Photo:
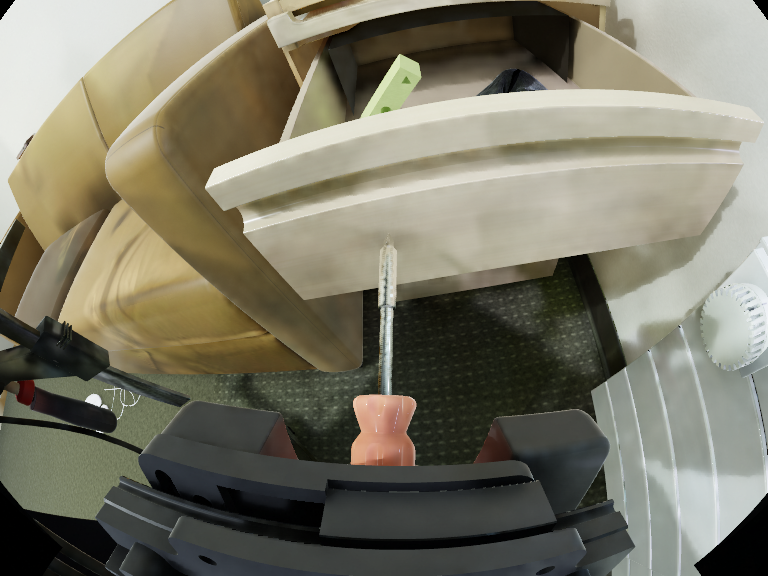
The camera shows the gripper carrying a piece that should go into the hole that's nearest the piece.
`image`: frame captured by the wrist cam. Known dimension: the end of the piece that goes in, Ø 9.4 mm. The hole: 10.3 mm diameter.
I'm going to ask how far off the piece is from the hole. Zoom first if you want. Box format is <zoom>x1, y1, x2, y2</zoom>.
<zoom>270, 60, 510, 300</zoom>
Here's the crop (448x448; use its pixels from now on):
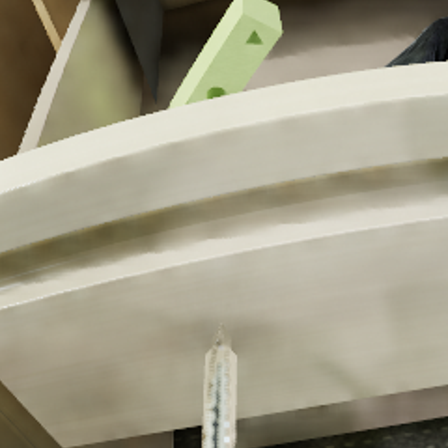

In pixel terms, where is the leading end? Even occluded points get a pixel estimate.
[221, 324]

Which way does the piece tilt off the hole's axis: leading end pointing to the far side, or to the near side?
near side

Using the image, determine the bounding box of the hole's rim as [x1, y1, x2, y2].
[206, 86, 227, 104]

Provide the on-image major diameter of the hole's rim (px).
21

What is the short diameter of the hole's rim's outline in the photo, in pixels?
18

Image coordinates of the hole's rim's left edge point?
[205, 95]

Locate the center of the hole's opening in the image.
[216, 95]

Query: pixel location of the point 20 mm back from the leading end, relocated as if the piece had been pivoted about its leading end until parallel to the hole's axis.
[220, 377]

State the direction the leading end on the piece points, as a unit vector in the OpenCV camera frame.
[0.03, -0.91, 0.41]

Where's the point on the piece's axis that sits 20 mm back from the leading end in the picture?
[220, 381]

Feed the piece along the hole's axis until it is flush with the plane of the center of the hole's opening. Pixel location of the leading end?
[226, 95]
